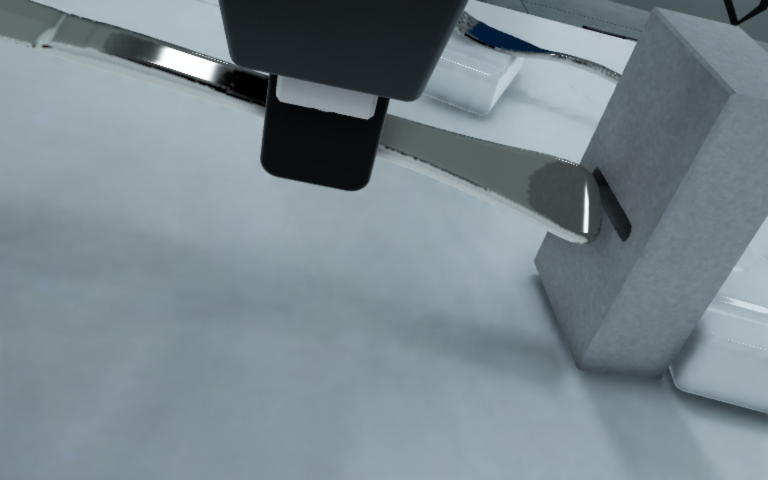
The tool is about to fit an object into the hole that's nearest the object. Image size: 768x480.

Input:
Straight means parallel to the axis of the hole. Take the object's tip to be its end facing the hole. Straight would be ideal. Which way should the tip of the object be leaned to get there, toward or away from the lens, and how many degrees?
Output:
Away from the lens, 4°
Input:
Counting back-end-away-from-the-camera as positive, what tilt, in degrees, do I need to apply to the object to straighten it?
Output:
-4 degrees
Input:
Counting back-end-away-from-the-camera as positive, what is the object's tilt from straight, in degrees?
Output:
4 degrees
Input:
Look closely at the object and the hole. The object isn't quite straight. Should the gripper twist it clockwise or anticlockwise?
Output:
anticlockwise
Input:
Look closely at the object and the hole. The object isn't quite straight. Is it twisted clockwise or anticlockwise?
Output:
clockwise
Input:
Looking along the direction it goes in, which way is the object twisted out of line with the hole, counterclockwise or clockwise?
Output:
It's twisted 17° clockwise out of line.
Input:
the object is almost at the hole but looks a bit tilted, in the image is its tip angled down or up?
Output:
its tip is angled down.
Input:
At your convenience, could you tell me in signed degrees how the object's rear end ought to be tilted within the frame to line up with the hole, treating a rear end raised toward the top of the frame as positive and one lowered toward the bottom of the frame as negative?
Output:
-8°
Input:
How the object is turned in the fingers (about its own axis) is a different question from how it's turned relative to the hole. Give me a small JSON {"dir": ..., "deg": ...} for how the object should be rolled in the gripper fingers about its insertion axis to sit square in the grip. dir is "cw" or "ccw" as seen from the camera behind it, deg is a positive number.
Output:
{"dir": "ccw", "deg": 5}
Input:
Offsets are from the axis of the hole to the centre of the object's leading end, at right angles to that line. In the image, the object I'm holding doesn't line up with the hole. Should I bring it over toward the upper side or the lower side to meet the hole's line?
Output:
upper
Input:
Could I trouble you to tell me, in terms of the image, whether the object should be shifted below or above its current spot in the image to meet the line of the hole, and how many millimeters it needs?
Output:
Above, 1.9 mm
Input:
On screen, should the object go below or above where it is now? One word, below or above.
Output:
above
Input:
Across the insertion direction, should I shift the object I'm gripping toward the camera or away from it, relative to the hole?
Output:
I should shift it away from the camera.
